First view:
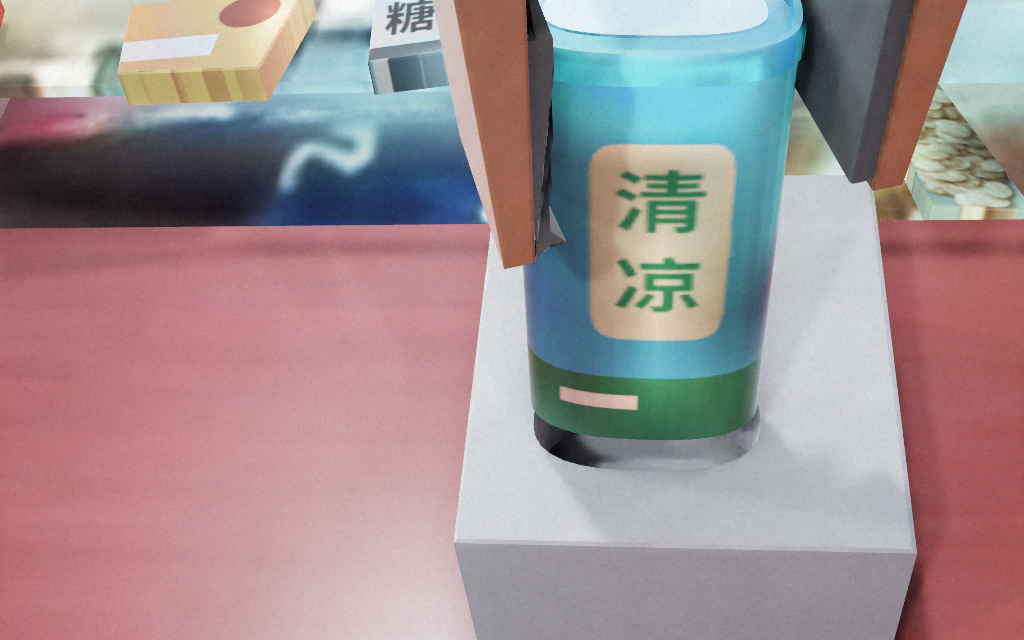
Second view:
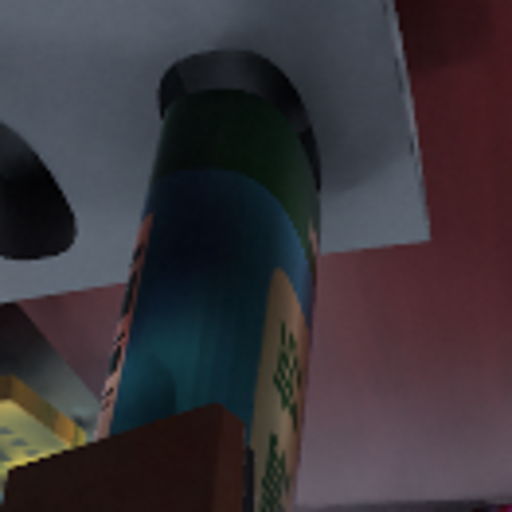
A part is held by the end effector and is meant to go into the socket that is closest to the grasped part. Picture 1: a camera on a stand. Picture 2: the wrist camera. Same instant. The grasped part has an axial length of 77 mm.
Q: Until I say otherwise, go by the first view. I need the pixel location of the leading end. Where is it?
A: (643, 392)
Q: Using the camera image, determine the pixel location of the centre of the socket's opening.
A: (645, 418)
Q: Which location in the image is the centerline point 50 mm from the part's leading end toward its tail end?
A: (649, 167)
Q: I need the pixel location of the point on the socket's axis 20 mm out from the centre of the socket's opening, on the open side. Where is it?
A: (644, 348)
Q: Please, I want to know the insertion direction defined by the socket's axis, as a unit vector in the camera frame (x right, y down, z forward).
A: [0.09, 0.63, 0.77]
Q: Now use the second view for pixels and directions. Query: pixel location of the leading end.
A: (244, 181)
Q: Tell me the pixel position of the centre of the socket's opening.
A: (243, 143)
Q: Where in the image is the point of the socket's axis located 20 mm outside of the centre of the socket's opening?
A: (242, 243)
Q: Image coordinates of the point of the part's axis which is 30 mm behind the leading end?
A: (220, 347)
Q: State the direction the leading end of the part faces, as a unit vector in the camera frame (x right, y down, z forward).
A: [0.14, -0.91, 0.40]
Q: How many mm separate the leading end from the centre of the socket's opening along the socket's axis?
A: 7.8 mm
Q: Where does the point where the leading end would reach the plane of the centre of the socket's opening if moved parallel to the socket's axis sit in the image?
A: (245, 144)
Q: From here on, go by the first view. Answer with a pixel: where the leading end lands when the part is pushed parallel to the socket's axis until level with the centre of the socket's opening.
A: (643, 418)
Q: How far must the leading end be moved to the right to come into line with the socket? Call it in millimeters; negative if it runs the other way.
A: 0.4
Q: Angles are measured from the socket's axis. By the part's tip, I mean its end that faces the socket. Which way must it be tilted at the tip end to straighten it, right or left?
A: right
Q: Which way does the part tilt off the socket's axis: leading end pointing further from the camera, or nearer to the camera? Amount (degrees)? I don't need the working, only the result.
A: Nearer, 5°
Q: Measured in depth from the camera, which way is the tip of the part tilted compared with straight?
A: Toward the camera
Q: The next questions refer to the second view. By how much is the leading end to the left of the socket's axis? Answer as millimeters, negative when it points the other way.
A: -0.2
